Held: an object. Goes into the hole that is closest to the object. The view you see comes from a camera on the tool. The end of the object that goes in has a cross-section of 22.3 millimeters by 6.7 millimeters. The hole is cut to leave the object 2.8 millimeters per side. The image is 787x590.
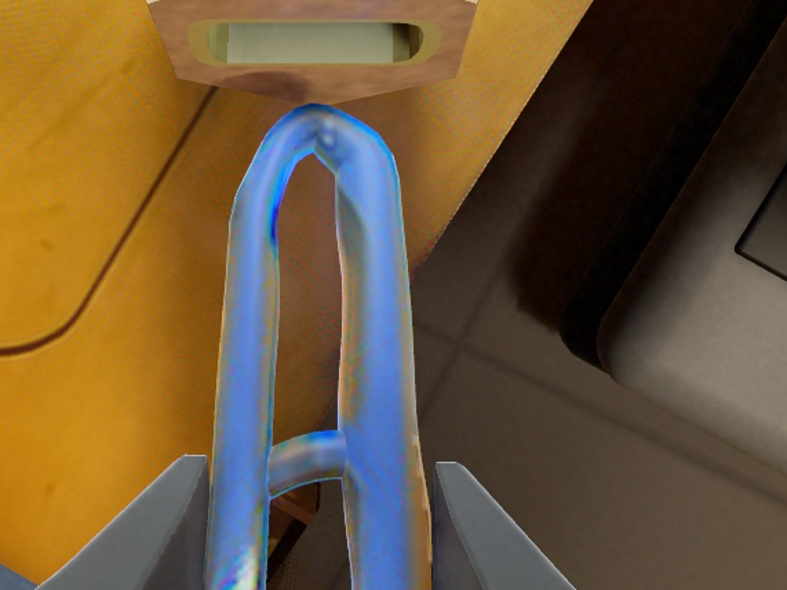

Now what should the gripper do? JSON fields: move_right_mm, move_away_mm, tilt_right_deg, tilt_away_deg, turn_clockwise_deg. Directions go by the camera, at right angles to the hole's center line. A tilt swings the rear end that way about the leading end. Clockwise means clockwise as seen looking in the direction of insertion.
{"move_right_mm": -0.4, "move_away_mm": -2.7, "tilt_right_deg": 0, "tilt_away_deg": 4, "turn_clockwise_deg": -1}
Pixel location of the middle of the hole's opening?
(314, 43)
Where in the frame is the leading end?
(317, 110)
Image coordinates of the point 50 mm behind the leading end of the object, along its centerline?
(311, 513)
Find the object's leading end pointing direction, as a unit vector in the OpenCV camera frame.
[0.00, -0.94, 0.33]
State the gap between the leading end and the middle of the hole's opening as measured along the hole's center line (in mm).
8 mm
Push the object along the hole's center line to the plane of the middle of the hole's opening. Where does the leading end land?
(317, 52)
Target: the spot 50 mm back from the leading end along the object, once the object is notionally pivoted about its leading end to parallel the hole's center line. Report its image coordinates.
(314, 514)
